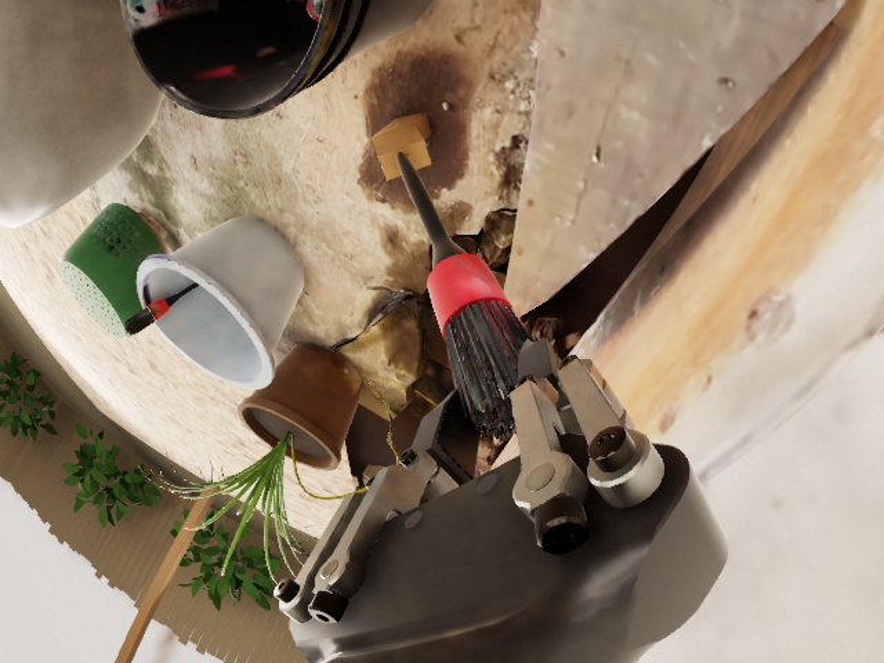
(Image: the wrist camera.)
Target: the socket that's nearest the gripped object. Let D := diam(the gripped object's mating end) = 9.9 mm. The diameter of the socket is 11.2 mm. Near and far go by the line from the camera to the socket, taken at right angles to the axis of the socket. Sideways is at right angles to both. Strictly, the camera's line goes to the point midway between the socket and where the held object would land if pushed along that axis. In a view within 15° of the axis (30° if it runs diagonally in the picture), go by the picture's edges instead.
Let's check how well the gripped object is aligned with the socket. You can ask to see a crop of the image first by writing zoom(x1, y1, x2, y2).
zoom(340, 50, 480, 190)
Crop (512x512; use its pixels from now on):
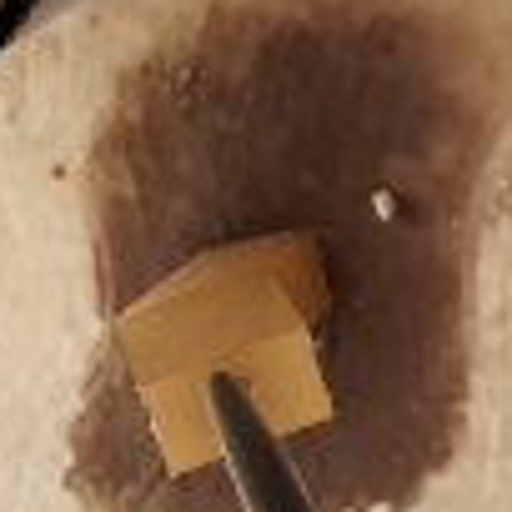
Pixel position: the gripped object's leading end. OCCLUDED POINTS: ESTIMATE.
(217, 377)
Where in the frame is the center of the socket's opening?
(230, 398)
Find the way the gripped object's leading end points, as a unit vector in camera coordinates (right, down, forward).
[-0.27, -0.74, 0.62]
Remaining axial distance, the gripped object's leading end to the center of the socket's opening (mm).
Can't tell exactly from this far: about 0 to 11 mm. A closer look would settle it.
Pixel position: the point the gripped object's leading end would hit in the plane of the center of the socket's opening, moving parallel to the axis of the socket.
(214, 371)
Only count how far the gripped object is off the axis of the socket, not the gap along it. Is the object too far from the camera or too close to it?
Too close to the camera, by 7 mm.
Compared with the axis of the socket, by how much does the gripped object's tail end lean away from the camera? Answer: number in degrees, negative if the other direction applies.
4
